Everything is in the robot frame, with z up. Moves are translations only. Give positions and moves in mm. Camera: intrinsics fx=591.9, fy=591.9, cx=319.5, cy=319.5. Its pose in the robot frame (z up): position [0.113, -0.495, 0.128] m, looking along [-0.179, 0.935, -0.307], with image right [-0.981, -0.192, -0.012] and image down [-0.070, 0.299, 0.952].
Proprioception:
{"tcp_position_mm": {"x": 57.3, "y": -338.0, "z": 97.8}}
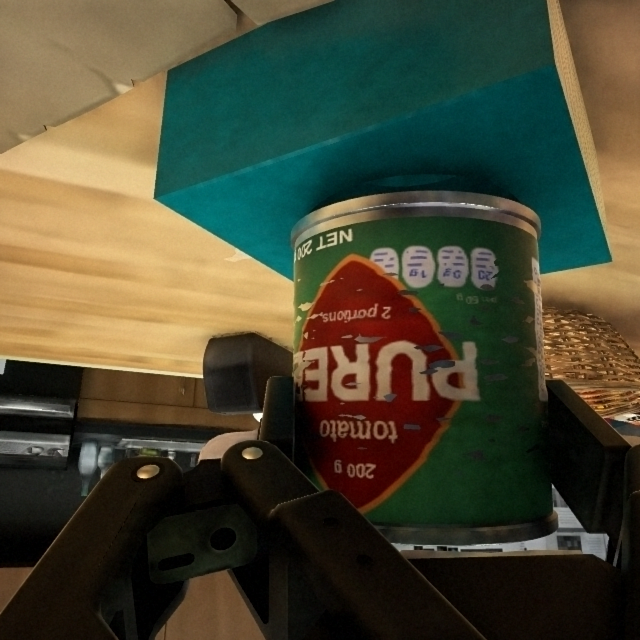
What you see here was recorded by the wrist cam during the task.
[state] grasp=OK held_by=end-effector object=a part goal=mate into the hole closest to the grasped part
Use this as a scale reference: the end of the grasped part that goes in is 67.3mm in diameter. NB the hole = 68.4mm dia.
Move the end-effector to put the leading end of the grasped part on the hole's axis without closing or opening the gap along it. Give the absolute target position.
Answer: {"x": 50.9, "y": -320.6, "z": 97.8}
